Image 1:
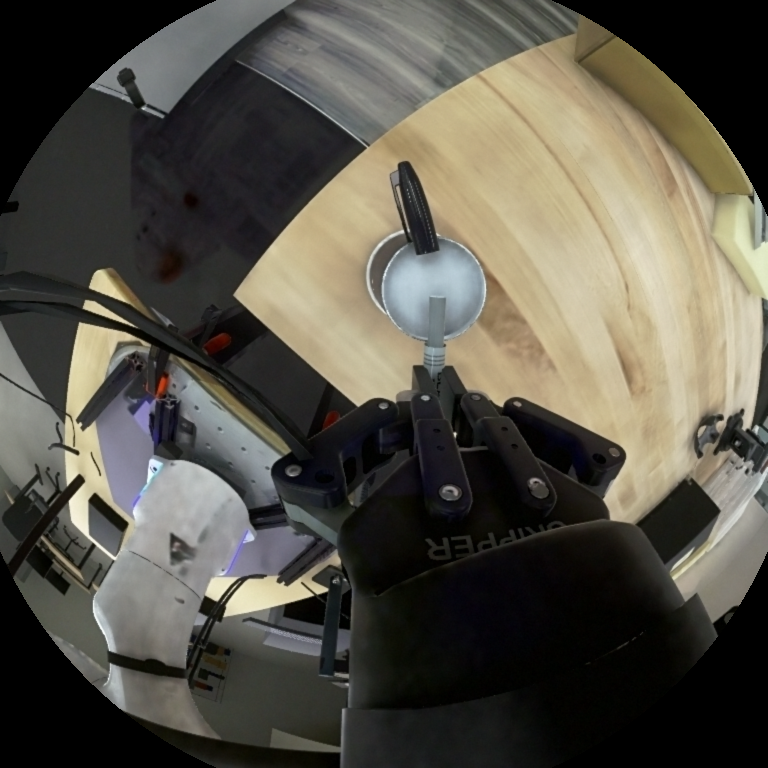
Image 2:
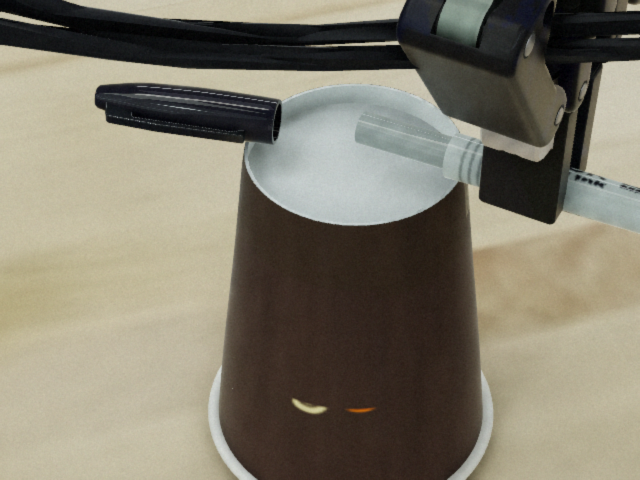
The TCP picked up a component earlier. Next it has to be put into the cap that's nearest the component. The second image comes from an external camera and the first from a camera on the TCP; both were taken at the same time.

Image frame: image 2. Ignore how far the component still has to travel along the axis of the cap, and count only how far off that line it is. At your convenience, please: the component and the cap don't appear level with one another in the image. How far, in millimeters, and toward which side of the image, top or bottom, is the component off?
Toward the top, 2 mm

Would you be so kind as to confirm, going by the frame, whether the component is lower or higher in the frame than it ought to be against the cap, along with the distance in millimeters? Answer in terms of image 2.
Higher, 2 mm

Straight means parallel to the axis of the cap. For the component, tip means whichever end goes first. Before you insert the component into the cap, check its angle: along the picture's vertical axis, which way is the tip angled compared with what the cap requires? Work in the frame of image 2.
Up

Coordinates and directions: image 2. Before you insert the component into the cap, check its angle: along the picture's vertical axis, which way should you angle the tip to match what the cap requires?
Down

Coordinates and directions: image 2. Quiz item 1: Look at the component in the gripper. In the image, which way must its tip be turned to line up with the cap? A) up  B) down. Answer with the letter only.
B

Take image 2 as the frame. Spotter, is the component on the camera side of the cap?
Yes

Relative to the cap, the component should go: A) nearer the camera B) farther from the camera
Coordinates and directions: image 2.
B

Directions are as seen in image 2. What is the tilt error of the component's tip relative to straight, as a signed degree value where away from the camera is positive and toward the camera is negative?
+13°
